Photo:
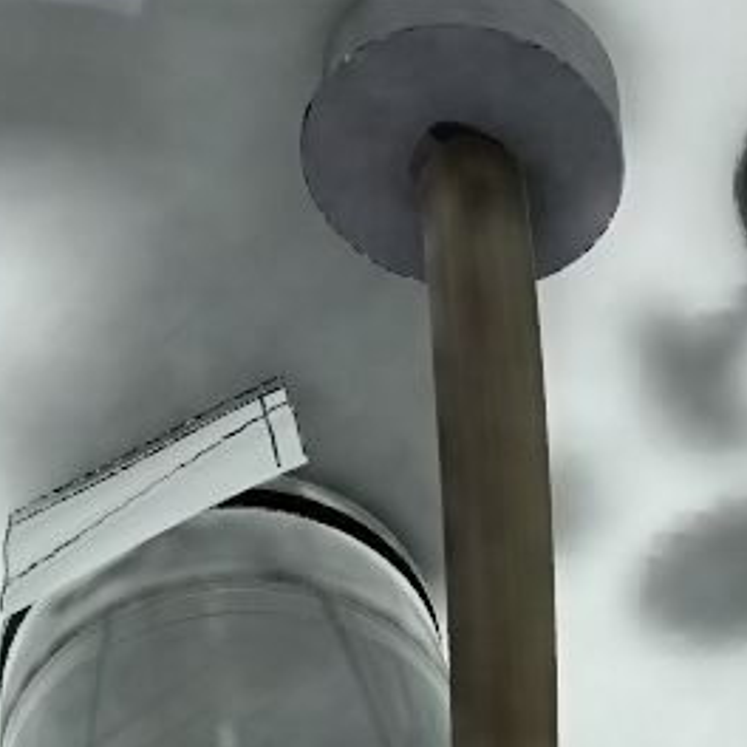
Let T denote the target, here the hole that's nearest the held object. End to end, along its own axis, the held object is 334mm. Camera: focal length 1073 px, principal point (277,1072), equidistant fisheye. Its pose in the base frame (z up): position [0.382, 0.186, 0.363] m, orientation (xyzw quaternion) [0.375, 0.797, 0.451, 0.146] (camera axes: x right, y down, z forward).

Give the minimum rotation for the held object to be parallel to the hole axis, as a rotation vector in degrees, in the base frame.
[18, -7, -8]
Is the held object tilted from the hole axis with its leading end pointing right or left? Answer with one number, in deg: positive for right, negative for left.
-11
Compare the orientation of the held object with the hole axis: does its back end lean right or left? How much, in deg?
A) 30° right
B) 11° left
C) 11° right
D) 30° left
C
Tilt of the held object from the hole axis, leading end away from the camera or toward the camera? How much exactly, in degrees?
18° toward
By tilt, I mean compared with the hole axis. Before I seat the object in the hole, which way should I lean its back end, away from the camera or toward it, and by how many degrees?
Toward the camera, by 18 degrees.
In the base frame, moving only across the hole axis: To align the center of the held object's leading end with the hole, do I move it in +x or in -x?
+x
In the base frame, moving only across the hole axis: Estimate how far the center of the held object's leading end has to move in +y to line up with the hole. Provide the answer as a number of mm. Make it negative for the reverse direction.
0.1
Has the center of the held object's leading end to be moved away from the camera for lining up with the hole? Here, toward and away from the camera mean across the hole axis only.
Yes
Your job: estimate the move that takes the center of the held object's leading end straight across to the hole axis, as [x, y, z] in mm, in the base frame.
[2.9, 0.1, -1.3]
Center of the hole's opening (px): (460,164)
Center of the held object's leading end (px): (470,162)
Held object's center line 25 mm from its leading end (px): (477,241)
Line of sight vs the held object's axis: 42°
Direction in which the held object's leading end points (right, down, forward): [0.03, -1.00, -0.02]
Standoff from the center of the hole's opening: 3.3 mm
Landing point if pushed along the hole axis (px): (471,156)
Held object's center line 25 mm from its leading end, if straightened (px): (460,208)
